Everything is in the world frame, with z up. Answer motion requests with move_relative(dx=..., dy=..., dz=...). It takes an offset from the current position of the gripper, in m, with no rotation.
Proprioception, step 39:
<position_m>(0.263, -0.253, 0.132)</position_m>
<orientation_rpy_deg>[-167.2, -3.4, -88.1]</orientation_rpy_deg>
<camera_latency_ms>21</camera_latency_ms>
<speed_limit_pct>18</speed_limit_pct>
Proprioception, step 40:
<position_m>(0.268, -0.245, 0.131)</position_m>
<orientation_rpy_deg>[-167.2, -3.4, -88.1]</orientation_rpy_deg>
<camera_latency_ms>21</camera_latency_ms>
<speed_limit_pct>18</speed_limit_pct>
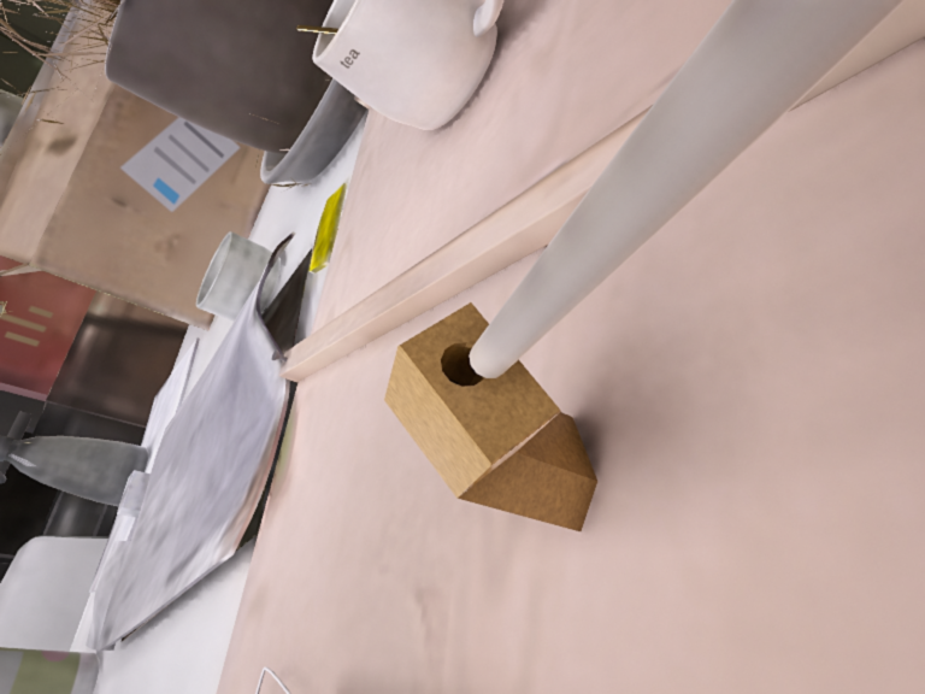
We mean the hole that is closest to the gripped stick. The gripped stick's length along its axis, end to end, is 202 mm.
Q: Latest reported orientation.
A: [-167.2, -3.4, -88.1]
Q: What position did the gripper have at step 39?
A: (0.263, -0.253, 0.132)
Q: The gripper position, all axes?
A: (0.268, -0.245, 0.131)
